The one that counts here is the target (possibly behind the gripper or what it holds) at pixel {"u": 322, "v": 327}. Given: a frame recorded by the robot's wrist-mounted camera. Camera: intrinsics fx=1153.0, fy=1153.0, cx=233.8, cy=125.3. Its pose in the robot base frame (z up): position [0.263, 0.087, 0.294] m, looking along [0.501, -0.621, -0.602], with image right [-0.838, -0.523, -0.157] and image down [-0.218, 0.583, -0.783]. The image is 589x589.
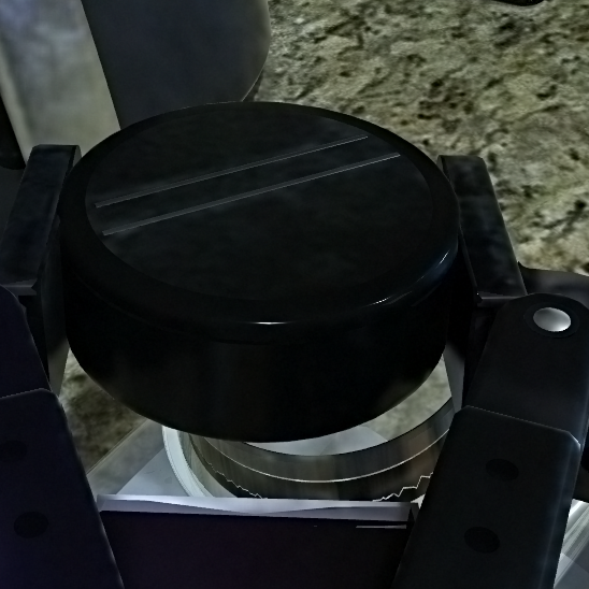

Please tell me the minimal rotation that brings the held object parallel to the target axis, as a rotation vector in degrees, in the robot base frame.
[-12, 4, 0]
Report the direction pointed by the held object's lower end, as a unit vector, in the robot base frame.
[0.07, 0.21, -0.98]
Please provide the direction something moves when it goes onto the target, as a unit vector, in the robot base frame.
[0.00, 0.00, -1.00]
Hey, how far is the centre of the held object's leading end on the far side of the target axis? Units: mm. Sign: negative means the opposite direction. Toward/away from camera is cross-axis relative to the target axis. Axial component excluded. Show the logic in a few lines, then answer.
Lower end at (255, 306), target at (322, 327)
Gap along the axis ≈ 10.3 mm
Pushed straight on, it lands at (265, 353)
Its miss has a component of 15.0 px to the near side
Scale that way ≈ 5.04 px/mm
Offset = 15.0 / 5.04 = 3.0 mm
=> -3.0
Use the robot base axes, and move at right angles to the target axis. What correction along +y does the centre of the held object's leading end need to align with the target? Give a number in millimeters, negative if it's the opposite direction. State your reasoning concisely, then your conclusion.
Move right ≈ 9.0 mm, along [-0.79, -0.61, 0.00]
Move to the far side ≈ 3.0 mm, along [0.61, -0.79, 0.00]
y: 9.0 × -0.61 + 3.0 × -0.79 = -7.9 mm
=> -7.9
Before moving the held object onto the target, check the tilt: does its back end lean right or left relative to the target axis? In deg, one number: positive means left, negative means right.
-10
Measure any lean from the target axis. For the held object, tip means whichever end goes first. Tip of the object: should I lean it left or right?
Right.
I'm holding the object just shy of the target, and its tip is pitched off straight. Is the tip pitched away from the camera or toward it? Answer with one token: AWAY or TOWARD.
TOWARD
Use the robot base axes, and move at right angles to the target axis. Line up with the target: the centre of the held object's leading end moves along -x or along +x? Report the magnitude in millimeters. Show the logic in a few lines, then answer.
Move right ≈ 9.0 mm, along [-0.79, -0.61, 0.00]
Move to the far side ≈ 3.0 mm, along [0.61, -0.79, 0.00]
x: 9.0 × -0.79 + 3.0 × 0.61 = -5.3 mm
=> -x, 5.3 mm
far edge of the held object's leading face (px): (236, 201)
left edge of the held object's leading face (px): (64, 313)
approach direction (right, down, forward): [0.16, 0.78, 0.60]
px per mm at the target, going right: 6.6
